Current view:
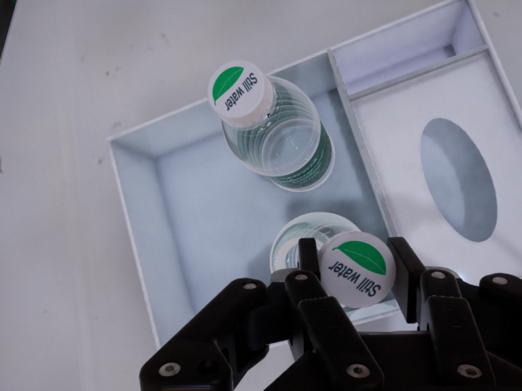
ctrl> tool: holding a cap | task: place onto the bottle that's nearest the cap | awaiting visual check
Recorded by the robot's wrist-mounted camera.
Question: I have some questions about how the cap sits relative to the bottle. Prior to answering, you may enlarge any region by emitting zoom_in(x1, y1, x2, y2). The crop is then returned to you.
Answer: zoom_in(200, 101, 490, 391)
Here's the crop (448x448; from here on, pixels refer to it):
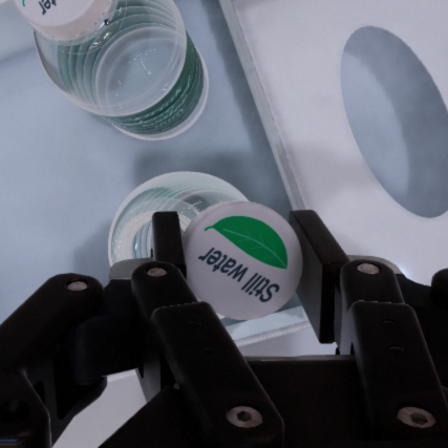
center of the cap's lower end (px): (235, 257)
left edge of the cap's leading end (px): (178, 257)
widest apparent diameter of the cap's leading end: 116 px
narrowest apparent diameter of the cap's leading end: 112 px
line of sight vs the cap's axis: 9 deg
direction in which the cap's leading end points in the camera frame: [0.04, 0.11, 0.99]
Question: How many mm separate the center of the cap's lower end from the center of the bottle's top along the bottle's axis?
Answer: Unclear when looking along the axis: probably 0 to 16 mm. A side view would help.
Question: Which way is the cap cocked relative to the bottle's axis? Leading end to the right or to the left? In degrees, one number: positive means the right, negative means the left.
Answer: -12
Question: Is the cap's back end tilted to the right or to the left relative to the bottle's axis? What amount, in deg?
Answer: 12 deg right
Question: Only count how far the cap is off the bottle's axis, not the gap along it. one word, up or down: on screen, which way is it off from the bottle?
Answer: down
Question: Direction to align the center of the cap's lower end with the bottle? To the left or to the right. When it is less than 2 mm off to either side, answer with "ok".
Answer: left
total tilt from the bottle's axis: 12 deg
